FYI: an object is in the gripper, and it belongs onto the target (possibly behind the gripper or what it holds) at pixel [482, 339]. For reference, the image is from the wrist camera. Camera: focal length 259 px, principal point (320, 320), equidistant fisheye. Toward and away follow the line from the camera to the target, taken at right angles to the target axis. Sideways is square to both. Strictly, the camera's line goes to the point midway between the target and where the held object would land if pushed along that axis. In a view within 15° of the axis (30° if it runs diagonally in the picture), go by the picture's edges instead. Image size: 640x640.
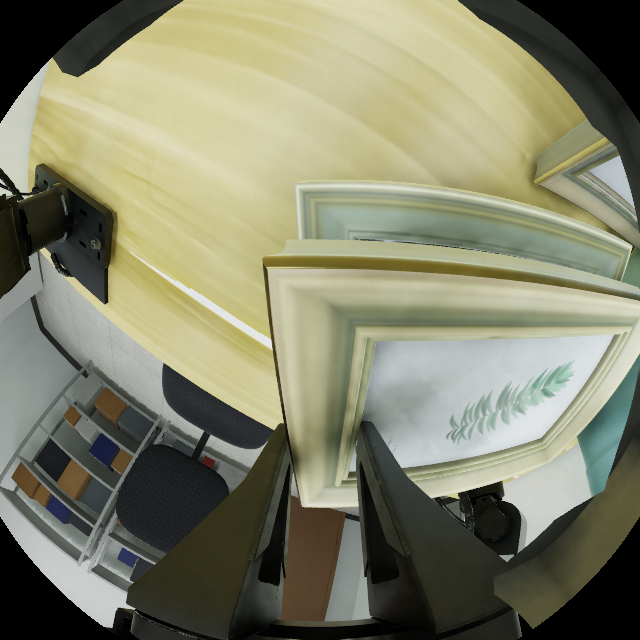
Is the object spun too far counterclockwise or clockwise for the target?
Clockwise
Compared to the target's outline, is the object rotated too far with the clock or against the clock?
with
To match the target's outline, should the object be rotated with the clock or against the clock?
against
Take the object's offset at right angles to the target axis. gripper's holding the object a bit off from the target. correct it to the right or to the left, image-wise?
to the right
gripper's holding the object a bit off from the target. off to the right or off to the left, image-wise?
to the left
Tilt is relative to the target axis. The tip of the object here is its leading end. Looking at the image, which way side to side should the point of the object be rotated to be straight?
Right
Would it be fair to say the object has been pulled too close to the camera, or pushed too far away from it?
pushed
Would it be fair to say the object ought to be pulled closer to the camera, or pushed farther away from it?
pulled
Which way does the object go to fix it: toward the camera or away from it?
Toward the camera, 13.3 mm.
